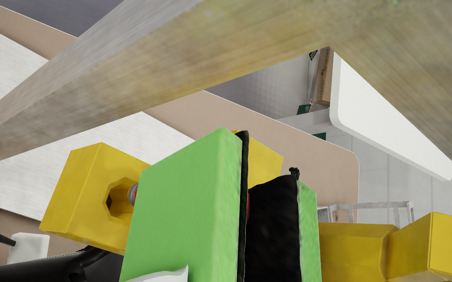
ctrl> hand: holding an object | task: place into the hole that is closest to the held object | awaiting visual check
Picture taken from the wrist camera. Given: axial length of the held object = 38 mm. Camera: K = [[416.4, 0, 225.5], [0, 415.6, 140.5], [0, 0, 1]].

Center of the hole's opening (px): (125, 201)
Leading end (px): (133, 193)
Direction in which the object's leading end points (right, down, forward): [-0.61, -0.02, 0.79]
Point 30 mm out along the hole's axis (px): (193, 199)
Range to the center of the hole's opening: 11.3 cm

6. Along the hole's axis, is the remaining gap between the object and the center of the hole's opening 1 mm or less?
Yes
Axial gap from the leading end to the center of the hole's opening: 1 mm
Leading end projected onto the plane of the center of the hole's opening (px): (132, 193)

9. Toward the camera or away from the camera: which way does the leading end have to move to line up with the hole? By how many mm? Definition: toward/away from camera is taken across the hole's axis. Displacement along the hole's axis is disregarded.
Toward, 2 mm

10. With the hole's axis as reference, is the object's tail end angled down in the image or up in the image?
Down
